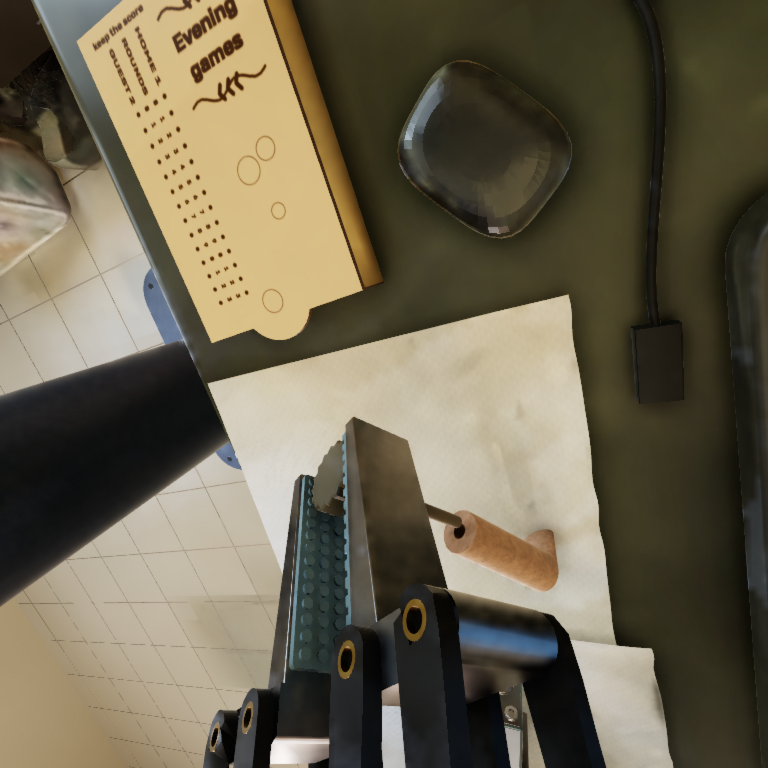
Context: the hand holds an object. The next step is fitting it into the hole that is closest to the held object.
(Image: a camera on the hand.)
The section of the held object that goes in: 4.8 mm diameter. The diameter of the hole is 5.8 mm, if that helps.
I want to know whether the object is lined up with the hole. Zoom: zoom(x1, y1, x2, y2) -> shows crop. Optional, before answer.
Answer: zoom(390, 470, 490, 570)
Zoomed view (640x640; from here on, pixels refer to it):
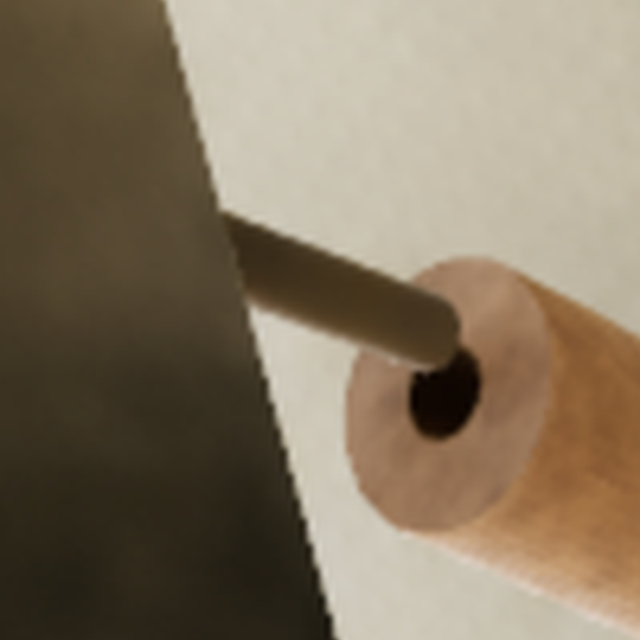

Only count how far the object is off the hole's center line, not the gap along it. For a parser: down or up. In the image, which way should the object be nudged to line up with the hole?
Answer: down

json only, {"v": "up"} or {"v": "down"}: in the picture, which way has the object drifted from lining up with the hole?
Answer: {"v": "up"}

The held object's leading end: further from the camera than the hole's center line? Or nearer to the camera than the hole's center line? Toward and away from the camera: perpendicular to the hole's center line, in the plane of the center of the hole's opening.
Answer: nearer

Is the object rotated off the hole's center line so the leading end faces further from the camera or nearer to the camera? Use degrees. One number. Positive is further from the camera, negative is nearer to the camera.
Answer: -2

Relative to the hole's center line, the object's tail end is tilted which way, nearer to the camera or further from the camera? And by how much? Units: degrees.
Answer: 2° further

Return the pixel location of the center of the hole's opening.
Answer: [444, 391]

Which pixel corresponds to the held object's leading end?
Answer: [436, 335]

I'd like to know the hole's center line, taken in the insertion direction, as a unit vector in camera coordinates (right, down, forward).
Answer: [0.76, 0.49, 0.43]

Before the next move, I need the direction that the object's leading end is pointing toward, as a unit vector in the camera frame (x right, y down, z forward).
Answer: [0.81, 0.42, 0.41]

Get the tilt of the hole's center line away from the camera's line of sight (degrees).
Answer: 46

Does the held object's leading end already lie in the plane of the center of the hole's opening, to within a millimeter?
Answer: no

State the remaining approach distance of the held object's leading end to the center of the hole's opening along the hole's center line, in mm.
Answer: 4 mm

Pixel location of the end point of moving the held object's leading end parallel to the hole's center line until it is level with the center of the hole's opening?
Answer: [481, 358]

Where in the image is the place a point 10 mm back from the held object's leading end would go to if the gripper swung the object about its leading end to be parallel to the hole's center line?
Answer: [325, 279]
